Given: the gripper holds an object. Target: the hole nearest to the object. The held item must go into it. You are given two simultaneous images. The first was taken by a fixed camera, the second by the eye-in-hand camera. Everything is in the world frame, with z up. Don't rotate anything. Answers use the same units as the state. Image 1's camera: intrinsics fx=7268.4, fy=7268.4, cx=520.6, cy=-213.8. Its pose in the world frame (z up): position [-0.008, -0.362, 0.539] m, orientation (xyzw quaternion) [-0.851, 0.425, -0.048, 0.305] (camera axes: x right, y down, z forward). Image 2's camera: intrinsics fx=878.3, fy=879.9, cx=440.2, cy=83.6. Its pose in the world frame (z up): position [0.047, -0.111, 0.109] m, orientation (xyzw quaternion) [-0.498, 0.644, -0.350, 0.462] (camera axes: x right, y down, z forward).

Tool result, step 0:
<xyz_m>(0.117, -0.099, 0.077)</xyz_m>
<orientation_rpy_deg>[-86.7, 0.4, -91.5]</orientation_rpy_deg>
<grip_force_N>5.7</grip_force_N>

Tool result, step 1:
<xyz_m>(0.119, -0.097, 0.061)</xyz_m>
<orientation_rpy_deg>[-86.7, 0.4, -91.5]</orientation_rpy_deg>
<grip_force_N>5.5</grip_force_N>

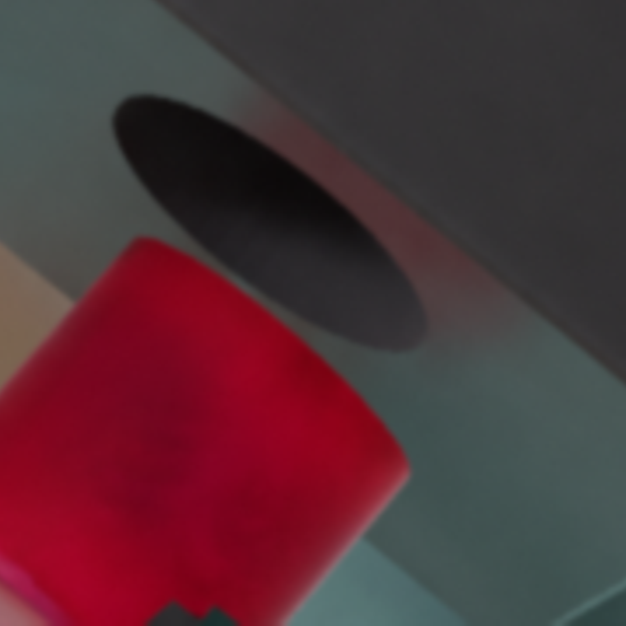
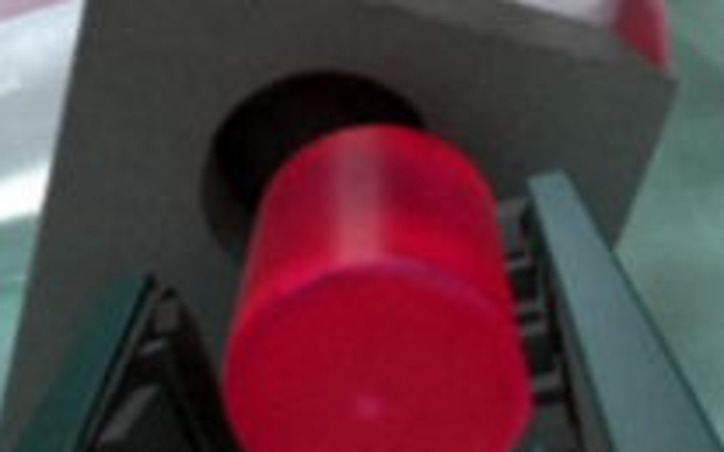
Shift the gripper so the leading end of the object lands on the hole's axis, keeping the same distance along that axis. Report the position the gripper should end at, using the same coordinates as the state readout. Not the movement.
(0.119, -0.092, 0.065)
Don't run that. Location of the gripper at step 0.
(0.117, -0.099, 0.077)
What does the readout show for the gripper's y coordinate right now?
-0.097 m
